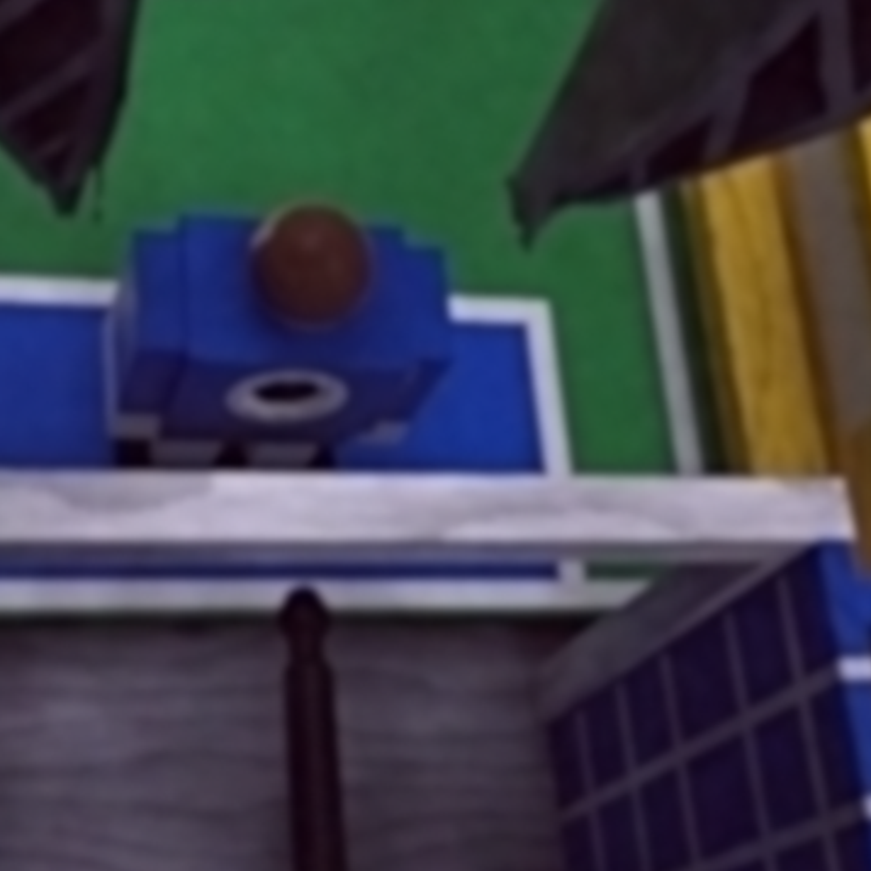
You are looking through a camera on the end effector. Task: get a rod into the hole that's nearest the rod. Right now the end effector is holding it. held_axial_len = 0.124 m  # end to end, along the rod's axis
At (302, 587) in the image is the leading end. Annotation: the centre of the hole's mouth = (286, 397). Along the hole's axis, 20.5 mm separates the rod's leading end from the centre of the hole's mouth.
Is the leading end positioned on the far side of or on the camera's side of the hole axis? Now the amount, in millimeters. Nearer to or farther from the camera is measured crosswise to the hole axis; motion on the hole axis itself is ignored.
1.5 mm to the camera's side

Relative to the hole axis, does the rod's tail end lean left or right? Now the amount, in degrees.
1° left

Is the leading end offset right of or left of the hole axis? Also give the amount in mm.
0.1 mm right

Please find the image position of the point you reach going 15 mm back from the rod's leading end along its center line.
(311, 741)

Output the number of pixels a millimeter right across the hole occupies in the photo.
10.0

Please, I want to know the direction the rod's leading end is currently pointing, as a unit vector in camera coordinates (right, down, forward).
[-0.07, -0.93, 0.35]

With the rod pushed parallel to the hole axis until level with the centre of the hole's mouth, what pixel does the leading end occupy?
(286, 391)

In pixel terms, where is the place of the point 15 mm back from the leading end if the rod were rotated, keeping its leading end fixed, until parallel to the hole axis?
(314, 741)
